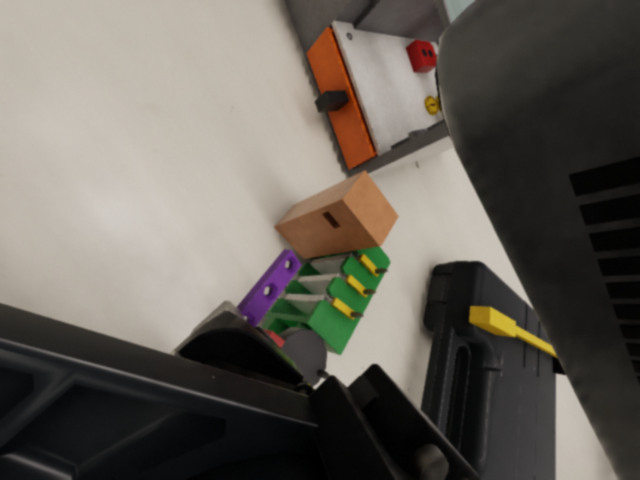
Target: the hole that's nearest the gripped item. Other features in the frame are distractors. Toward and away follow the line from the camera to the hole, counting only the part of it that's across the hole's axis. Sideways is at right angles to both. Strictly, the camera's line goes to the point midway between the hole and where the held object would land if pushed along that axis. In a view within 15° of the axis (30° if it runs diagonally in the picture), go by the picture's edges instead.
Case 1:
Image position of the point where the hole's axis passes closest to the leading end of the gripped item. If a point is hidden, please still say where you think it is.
(298, 263)

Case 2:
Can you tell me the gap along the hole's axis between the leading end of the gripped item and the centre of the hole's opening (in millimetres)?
35.8

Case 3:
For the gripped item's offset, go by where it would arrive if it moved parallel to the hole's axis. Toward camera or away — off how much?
2.0 mm toward the camera.

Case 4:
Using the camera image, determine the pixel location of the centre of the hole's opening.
(331, 220)

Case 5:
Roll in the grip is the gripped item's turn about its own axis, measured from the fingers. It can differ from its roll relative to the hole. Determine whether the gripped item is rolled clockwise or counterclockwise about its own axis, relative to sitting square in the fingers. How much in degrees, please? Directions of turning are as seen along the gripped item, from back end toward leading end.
15° clockwise

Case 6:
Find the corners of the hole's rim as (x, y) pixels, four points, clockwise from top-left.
(321, 213), (328, 211), (341, 226), (334, 228)

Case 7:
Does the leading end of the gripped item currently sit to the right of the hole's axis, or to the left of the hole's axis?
Left

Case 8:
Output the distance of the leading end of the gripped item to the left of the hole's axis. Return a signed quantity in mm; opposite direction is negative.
4.5

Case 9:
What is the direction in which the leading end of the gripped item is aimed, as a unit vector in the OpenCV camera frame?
[0.51, -0.69, 0.51]

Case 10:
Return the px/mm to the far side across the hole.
0.9

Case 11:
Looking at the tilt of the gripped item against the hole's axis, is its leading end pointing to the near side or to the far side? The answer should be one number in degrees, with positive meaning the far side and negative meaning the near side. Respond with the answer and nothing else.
1

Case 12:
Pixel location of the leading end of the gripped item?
(293, 257)

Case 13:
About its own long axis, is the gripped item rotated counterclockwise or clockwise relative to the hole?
Clockwise

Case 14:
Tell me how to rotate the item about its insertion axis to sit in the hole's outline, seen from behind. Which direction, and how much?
Counterclockwise, 17 degrees

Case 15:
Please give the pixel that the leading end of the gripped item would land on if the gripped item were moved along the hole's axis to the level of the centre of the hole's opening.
(326, 214)

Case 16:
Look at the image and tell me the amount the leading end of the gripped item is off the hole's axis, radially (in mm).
4.9
